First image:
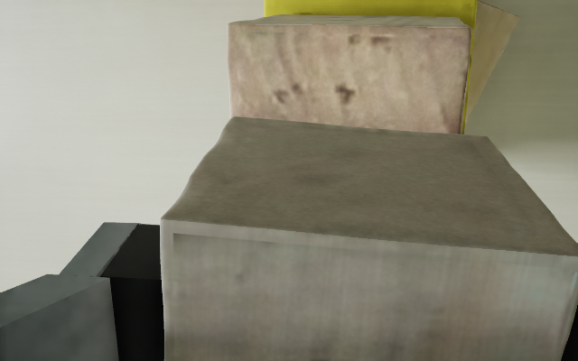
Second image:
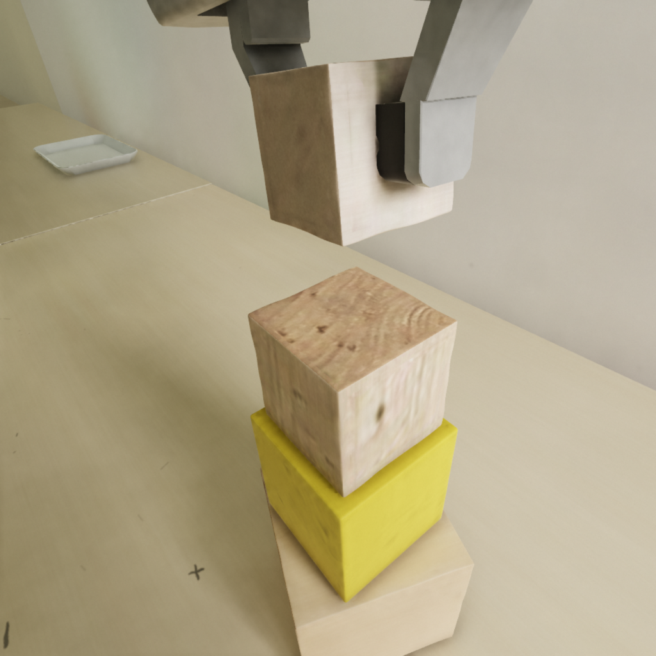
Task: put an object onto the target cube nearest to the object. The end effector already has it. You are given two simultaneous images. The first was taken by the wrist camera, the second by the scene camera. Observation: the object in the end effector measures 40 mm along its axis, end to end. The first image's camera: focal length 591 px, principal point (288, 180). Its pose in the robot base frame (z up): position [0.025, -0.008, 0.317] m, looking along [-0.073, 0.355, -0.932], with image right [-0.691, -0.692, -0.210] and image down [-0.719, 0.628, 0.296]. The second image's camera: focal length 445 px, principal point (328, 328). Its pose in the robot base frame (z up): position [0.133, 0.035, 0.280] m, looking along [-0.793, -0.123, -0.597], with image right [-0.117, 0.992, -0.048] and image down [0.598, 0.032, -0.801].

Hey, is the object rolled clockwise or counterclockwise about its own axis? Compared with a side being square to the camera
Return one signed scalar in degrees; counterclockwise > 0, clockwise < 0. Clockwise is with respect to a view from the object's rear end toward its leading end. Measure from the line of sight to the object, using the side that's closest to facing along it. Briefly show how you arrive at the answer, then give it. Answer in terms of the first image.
Across its leading end, its midline runs from (228, 230) to (466, 251)
Square to the camera, that would run from (228, 242) to (467, 239)
So it's rolled about 7° clockwise
Answer: -7
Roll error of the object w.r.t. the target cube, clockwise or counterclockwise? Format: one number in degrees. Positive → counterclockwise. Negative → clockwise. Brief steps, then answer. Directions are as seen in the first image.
Across its leading end, its midline runs from (228, 230) to (466, 251)
Matched to the target cube, that would run from (228, 236) to (467, 244)
So it's rolled about 4° clockwise
Answer: -4
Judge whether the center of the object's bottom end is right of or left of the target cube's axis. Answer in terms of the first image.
Right
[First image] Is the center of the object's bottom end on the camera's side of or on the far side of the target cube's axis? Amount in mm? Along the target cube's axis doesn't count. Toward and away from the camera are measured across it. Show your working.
The first image: leading end at (346, 240), target cube at (340, 144)
The second image: leading end at (358, 216), target cube at (349, 316)
Let g be the gap along the axis, d the offset away from the first image's camera, and s the offset to the right in the first image
s ≈ 7.7 mm
In the first image it looks 13.7 mm out along the axis: 0.27 g + 0.96 d - 0.11 s = 13.7
In the second image it looks 30.5 mm out along the axis: 0.82 g + 0.2 d + 0.54 s = 30.5
Solving: g = 30.5 mm, d = 6.6 mm
Answer: Far side, 6.6 mm
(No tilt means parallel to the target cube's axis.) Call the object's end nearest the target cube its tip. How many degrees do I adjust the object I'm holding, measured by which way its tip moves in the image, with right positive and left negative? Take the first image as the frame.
8°
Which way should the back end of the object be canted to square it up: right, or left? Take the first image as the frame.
It should be canted left.
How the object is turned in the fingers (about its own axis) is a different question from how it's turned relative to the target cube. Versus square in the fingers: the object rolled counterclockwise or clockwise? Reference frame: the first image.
Clockwise
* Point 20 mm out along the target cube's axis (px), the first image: (326, 171)
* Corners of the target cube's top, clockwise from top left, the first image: (225, 21), (474, 25), (451, 263), (231, 242)
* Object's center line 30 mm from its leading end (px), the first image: (348, 351)
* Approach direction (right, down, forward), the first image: [0.21, -0.30, 0.93]
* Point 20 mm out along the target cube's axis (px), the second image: (348, 262)
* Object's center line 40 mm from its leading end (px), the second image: (349, 64)
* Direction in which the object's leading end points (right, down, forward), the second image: [0.09, 0.87, 0.48]
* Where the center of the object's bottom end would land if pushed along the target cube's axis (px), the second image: (358, 300)
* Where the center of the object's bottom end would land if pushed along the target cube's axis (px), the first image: (363, 185)
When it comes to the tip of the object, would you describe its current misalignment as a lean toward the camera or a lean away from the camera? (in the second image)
Toward
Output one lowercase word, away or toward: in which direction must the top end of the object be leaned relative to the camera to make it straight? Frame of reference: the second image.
toward
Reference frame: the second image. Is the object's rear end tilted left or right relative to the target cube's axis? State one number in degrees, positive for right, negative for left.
-3
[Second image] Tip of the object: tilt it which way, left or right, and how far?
3° to the left
